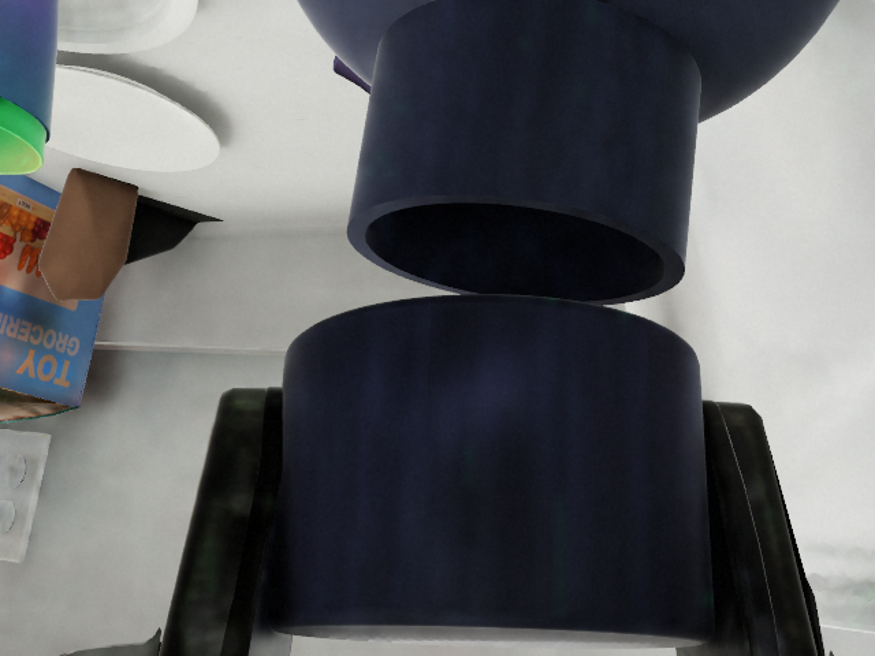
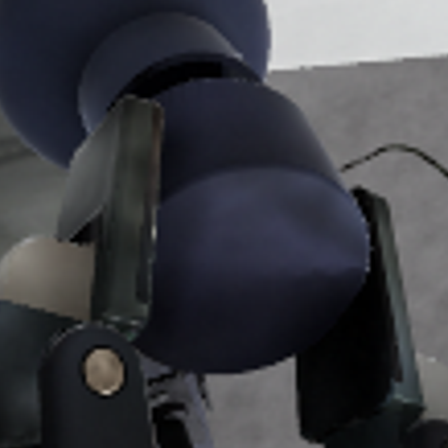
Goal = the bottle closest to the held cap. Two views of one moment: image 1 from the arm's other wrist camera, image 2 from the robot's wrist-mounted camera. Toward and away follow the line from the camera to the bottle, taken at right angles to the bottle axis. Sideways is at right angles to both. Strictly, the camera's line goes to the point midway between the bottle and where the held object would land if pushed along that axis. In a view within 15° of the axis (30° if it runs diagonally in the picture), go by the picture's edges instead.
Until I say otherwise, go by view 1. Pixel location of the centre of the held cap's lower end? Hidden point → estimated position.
(489, 364)
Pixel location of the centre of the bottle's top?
(512, 258)
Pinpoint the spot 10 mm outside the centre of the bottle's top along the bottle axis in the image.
(501, 347)
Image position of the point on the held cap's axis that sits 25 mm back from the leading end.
(486, 612)
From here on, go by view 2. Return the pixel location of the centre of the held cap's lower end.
(209, 175)
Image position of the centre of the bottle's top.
(189, 135)
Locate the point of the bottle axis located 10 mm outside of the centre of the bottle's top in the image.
(205, 161)
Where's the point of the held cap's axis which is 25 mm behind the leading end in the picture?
(239, 268)
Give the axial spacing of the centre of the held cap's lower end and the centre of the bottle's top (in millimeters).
12.3 mm
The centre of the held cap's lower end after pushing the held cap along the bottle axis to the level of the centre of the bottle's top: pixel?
(189, 142)
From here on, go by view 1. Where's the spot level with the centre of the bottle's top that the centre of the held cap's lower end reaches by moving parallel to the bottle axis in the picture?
(504, 253)
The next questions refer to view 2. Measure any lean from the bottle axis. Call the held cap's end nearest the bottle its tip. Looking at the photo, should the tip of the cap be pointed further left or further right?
It should be pointed further left.
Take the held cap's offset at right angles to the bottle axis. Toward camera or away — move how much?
1.6 mm toward the camera.
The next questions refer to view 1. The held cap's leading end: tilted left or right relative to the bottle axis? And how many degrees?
left, 6°
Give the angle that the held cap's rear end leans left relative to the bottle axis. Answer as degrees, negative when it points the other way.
-6
